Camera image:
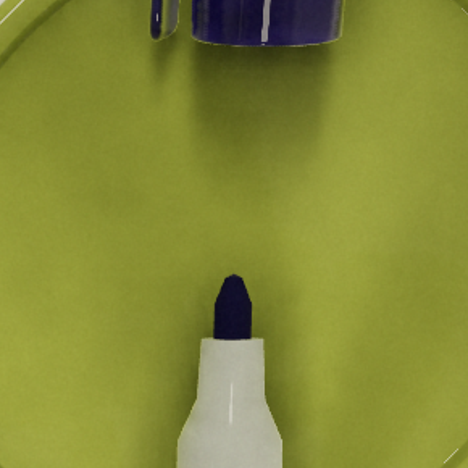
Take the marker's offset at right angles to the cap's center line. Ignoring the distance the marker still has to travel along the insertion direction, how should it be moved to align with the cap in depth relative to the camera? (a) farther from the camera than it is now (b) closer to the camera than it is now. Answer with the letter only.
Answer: b

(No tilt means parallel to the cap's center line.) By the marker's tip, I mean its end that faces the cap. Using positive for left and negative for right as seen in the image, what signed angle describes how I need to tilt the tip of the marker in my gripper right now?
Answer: -1.6°

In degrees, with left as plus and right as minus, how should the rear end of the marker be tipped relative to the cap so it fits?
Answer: +1.6°

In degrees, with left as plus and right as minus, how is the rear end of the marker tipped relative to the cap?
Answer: -1.6°

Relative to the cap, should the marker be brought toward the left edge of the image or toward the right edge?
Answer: It should be brought toward the right edge.

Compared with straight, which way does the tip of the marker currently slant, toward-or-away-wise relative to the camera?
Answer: Away from the camera
